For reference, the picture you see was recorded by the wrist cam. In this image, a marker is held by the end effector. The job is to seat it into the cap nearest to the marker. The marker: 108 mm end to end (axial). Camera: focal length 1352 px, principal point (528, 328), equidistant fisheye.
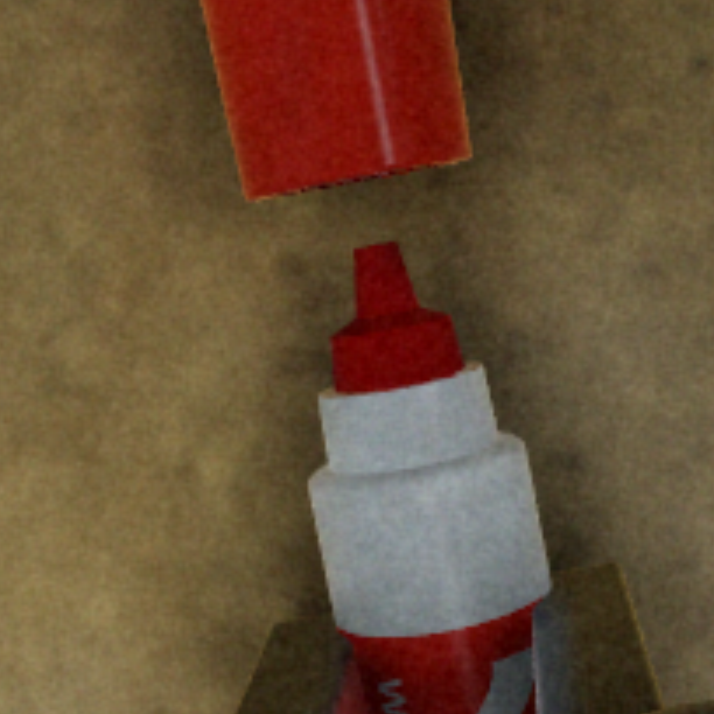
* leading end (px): (375, 244)
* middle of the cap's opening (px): (359, 179)
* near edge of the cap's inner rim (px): (358, 177)
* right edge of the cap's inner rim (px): (451, 162)
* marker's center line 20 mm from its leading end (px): (425, 510)
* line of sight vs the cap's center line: 88.8 degrees
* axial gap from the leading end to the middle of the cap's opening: 4.8 mm
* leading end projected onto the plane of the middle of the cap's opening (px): (362, 179)
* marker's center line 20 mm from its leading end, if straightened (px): (428, 509)
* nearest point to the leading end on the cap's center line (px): (371, 246)
